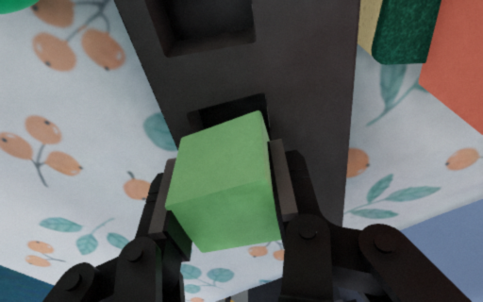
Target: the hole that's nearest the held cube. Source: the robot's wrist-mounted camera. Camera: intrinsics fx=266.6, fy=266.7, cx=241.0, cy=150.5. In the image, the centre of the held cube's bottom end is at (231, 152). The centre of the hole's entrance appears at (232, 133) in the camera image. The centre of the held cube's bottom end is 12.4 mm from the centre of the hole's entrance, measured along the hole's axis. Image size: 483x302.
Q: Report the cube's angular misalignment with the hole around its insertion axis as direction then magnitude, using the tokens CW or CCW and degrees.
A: CCW 6

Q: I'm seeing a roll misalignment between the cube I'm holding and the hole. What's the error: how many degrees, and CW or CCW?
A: 6° CCW

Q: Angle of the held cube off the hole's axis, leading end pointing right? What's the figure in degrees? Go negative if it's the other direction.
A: -1

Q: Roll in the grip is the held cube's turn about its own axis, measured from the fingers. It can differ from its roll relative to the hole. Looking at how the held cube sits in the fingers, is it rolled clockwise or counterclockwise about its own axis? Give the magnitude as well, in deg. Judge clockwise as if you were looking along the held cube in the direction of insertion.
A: 5 deg counterclockwise

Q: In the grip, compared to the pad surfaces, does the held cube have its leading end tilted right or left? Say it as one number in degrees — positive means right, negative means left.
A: 0

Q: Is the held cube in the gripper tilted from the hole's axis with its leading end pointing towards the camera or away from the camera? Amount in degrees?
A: 2 deg towards

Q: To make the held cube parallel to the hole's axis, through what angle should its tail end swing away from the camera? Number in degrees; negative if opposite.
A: -2

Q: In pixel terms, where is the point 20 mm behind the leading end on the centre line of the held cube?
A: (231, 183)

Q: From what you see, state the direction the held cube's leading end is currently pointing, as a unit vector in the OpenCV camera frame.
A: [-0.02, -0.66, 0.75]

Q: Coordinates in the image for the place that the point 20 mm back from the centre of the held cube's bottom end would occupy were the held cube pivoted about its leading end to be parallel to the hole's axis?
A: (230, 182)

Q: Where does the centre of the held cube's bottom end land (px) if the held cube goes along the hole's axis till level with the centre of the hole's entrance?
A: (231, 136)

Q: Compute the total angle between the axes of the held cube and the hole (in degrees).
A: 3
